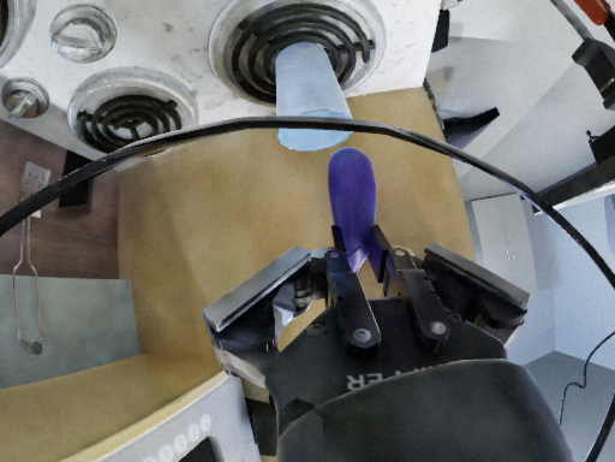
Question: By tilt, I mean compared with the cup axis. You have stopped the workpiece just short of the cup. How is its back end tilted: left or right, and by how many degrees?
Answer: Left, 6.0°
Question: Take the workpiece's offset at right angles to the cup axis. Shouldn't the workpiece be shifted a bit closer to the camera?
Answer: Yes
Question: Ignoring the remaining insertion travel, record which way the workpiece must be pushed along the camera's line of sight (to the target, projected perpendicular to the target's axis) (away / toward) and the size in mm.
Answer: Toward, 18.7 mm
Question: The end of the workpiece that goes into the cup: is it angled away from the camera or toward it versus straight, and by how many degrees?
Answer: Toward the camera, 10.2°
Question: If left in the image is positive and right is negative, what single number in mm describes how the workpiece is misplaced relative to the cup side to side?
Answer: -17.5 mm
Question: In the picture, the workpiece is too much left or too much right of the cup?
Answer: Too much right
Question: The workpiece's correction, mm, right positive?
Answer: -17.5 mm
